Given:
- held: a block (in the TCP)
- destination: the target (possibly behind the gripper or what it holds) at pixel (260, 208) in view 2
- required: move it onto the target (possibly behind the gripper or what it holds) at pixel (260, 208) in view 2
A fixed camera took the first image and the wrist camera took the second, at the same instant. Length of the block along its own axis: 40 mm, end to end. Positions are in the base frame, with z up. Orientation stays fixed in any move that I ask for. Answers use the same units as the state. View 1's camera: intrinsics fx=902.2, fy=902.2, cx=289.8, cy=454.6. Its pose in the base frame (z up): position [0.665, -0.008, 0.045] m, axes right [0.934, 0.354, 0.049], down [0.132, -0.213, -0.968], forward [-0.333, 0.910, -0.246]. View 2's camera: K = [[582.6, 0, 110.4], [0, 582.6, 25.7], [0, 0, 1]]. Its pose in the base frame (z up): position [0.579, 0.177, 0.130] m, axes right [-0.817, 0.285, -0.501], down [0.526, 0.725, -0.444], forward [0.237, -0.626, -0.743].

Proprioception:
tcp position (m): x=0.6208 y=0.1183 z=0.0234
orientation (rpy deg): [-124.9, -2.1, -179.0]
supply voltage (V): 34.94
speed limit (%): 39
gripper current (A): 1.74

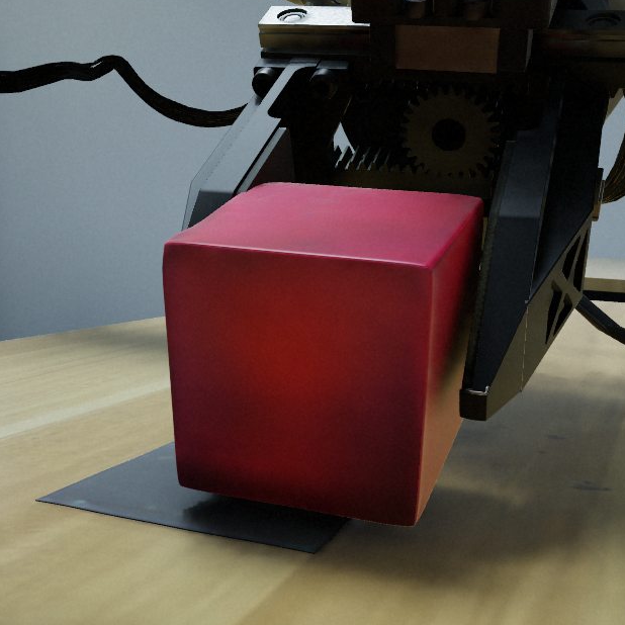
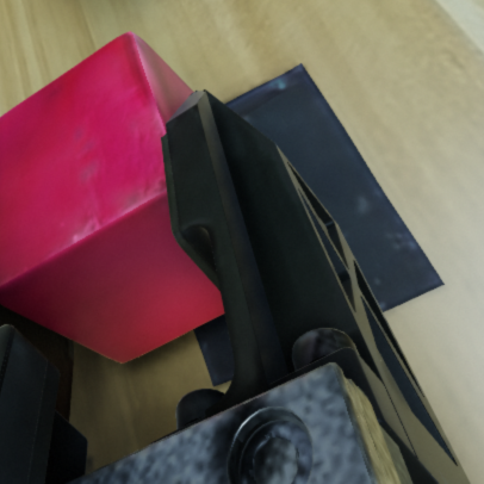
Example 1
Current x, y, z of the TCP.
x=0.6208 y=0.1183 z=0.0234
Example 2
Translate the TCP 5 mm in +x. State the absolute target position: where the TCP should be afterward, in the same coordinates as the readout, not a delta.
x=0.6258 y=0.1183 z=0.0234
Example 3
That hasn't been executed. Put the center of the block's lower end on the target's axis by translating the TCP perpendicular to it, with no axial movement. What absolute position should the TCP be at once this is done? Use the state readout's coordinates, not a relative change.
x=0.6040 y=0.1181 z=0.0234
